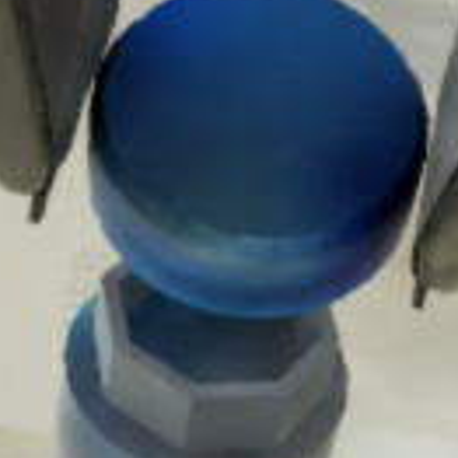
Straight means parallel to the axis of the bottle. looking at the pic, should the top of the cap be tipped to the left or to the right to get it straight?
right
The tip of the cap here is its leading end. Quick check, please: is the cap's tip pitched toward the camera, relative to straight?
No
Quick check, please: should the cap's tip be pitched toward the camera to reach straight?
Yes
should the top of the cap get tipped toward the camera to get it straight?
no
